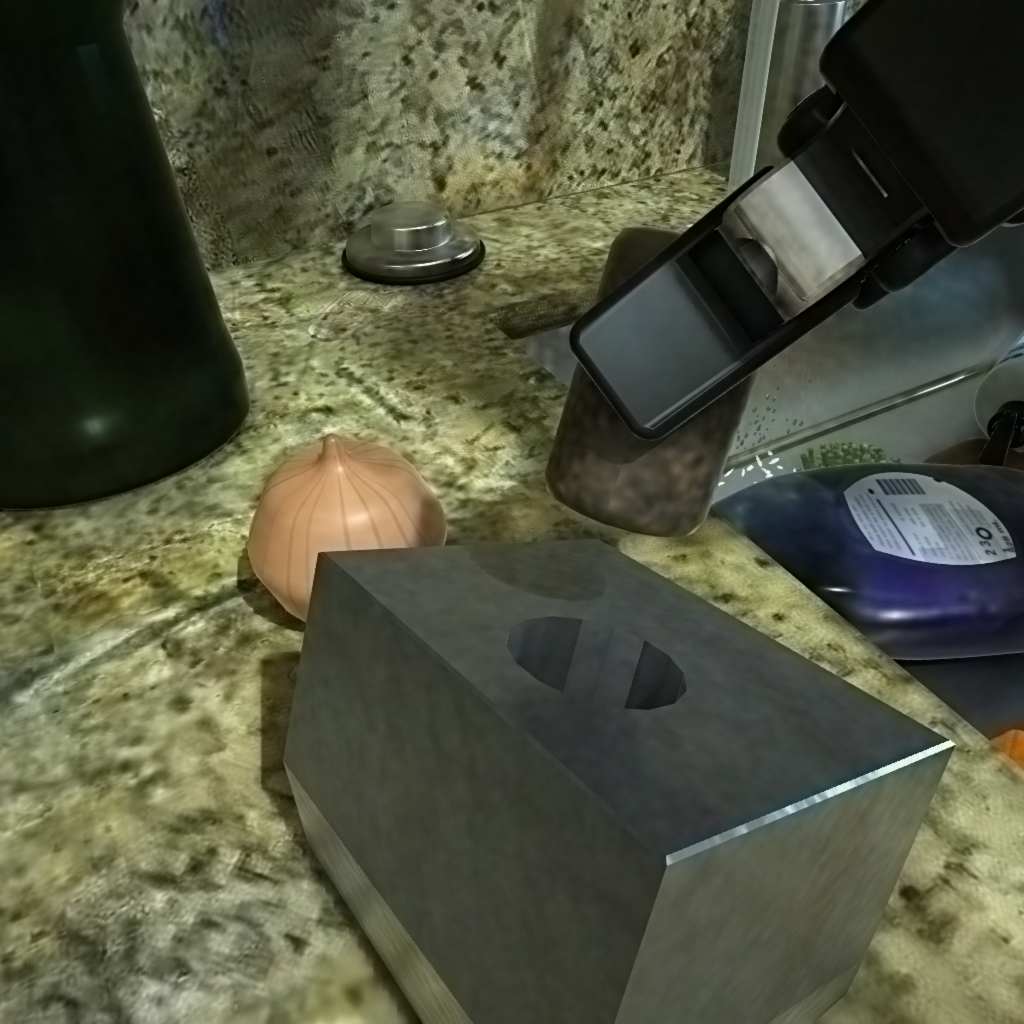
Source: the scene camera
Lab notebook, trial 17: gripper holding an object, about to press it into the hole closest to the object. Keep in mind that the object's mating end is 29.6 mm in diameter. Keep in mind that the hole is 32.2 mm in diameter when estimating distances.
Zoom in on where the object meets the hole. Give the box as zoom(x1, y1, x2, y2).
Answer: zoom(330, 330, 790, 790)
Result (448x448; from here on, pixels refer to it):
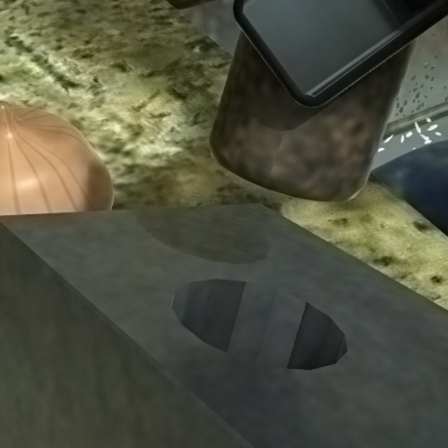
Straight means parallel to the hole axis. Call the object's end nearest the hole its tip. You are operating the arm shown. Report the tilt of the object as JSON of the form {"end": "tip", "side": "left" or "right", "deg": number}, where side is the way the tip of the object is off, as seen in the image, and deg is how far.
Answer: {"end": "tip", "side": "left", "deg": 2}
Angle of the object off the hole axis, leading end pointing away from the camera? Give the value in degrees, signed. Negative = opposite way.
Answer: -1
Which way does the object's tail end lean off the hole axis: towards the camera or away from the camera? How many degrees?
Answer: away, 1°
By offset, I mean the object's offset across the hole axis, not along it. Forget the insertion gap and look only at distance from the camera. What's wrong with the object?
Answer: Too far from the camera.
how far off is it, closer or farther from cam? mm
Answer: farther, 10.6 mm
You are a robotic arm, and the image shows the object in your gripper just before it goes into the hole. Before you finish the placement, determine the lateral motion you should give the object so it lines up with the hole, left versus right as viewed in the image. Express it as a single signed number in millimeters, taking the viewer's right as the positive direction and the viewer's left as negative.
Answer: +3.1 mm
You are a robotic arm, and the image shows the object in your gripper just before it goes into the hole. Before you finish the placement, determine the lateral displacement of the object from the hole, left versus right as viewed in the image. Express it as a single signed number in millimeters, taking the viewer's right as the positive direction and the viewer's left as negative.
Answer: -3.1 mm
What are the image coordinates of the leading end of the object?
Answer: (280, 179)
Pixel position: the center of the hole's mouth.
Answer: (259, 320)
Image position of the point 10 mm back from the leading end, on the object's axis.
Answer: (297, 127)
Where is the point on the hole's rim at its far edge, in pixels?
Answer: (268, 286)
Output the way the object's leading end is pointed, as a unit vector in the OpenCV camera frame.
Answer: [-0.26, 0.93, 0.27]
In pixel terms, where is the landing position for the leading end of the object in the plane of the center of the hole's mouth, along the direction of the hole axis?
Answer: (249, 293)
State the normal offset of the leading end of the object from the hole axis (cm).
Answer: 1.10 cm
